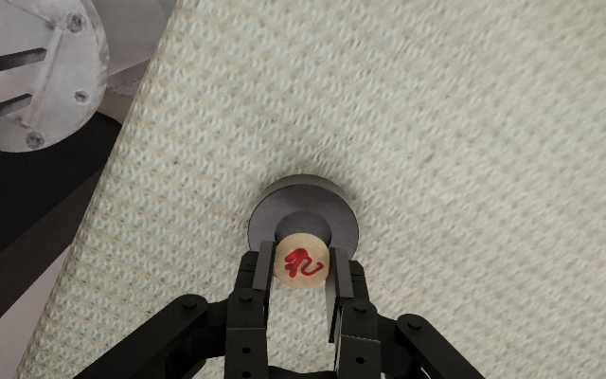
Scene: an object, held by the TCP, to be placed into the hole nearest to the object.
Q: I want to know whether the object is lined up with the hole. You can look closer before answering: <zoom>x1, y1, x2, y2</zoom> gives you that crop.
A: <zoom>210, 160, 350, 300</zoom>
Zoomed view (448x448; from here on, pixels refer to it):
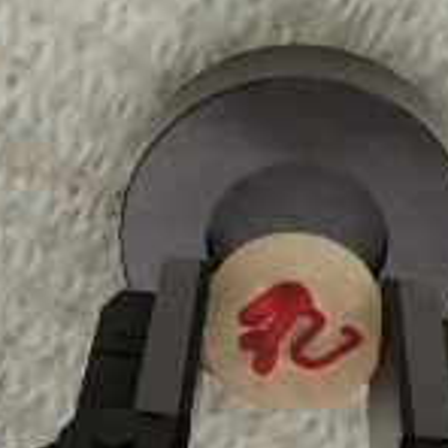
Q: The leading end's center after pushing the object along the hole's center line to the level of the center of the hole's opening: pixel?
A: (296, 204)
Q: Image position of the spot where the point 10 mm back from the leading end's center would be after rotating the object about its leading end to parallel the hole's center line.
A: (292, 337)
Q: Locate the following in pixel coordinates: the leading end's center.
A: (293, 300)
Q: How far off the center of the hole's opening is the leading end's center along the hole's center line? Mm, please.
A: 30.7 mm
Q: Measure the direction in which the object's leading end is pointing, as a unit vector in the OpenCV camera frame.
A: [0.01, -0.47, 0.88]
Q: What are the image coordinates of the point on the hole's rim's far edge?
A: (294, 323)
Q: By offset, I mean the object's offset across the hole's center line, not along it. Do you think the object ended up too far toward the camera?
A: Yes
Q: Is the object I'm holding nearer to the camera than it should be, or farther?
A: It's nearer than it should be.
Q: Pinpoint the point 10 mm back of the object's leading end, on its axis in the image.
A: (292, 344)
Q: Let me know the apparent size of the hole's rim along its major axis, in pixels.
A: 182
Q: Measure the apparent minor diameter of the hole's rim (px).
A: 161
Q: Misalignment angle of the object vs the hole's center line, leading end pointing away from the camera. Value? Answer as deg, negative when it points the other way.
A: -6
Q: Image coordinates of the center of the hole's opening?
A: (297, 244)
